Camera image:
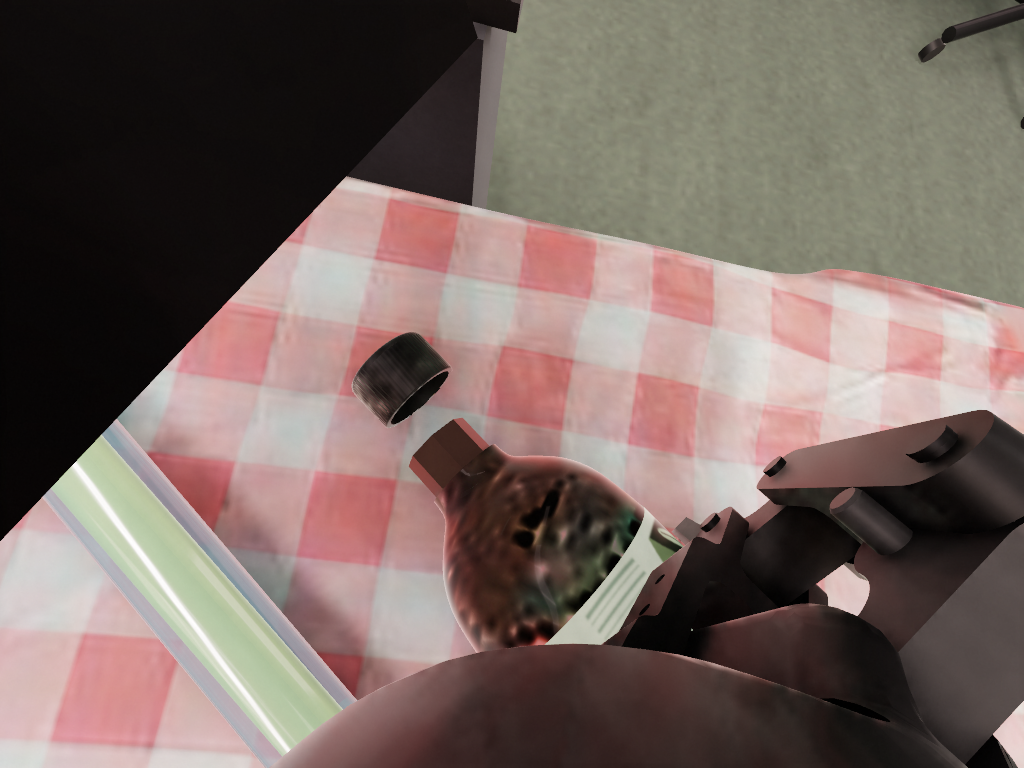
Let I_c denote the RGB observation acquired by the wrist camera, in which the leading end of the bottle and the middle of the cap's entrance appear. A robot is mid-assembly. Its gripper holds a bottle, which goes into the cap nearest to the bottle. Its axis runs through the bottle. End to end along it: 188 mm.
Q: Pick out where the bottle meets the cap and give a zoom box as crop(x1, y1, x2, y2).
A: crop(340, 360, 640, 660)
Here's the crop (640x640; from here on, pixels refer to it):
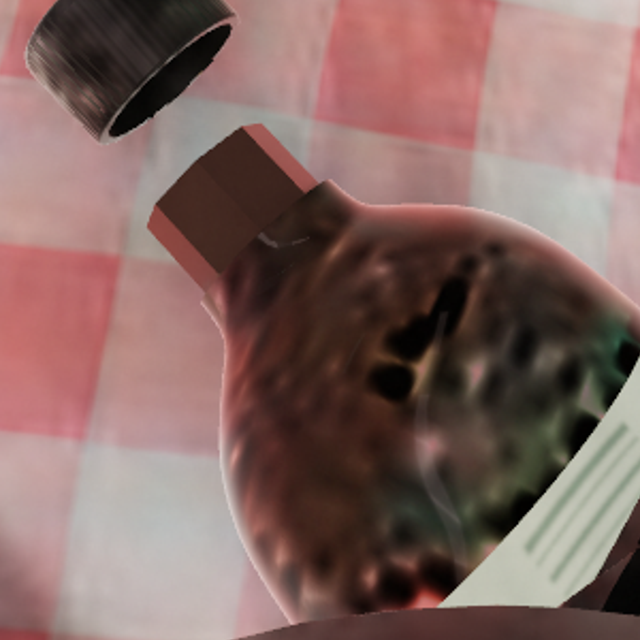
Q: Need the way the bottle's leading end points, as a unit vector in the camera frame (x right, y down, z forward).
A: [-0.70, -0.69, 0.18]
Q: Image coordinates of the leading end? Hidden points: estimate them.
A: (204, 173)
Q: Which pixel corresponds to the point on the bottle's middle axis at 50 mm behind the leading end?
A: (435, 420)
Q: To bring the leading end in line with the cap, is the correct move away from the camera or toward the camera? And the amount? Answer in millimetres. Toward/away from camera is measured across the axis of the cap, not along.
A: toward, 4.0 mm
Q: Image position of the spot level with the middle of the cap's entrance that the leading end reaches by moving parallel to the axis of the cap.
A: (145, 111)
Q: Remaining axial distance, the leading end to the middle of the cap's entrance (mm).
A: 13.4 mm
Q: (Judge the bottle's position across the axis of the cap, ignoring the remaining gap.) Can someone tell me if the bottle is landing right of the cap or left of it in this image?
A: It's landing left of it.
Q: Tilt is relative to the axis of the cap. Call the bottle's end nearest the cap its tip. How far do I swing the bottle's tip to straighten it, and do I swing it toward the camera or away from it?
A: 6°, toward the camera
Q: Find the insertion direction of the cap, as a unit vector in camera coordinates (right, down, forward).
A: [-0.70, -0.71, 0.07]
